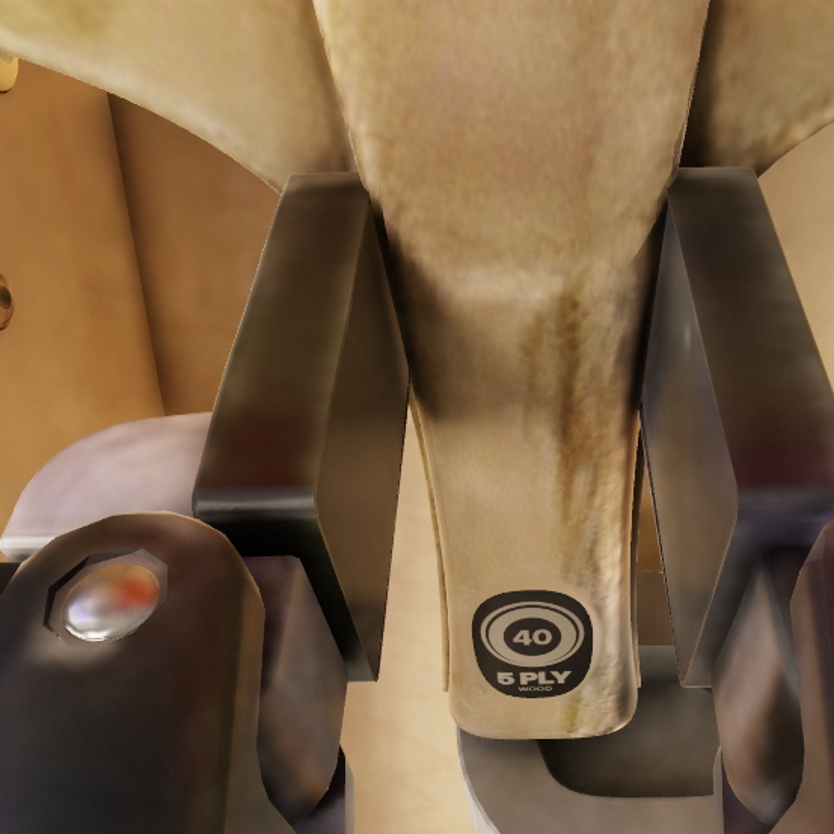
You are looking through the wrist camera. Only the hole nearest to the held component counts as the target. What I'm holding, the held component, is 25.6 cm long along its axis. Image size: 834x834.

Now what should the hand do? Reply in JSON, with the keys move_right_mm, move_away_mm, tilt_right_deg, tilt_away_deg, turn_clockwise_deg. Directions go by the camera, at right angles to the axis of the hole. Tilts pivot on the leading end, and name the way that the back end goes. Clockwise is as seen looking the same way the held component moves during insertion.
{"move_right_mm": 18.3, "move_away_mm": -4.0, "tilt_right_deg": 0, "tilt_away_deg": -1, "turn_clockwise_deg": 0}
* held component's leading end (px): (540, 678)
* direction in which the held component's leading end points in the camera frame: [0.02, 0.60, 0.80]
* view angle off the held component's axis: 31°
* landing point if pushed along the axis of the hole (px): (540, 682)
